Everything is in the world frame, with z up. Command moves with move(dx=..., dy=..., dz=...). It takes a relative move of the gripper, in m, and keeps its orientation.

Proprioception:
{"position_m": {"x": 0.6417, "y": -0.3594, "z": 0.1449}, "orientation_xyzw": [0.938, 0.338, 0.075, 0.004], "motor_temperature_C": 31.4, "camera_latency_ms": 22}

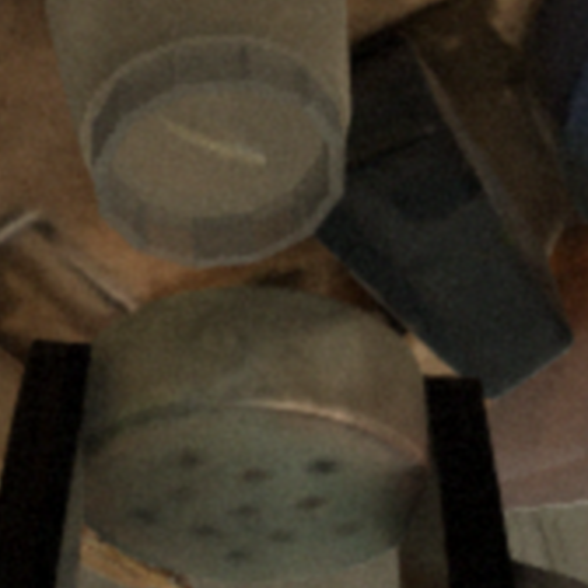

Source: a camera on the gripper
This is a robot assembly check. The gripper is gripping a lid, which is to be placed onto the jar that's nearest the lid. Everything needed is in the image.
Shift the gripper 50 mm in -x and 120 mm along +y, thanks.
move(dx=-0.0500, dy=0.1200, dz=0.0000)
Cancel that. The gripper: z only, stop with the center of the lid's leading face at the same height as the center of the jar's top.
move(dx=0.0000, dy=0.0000, dz=-0.0365)
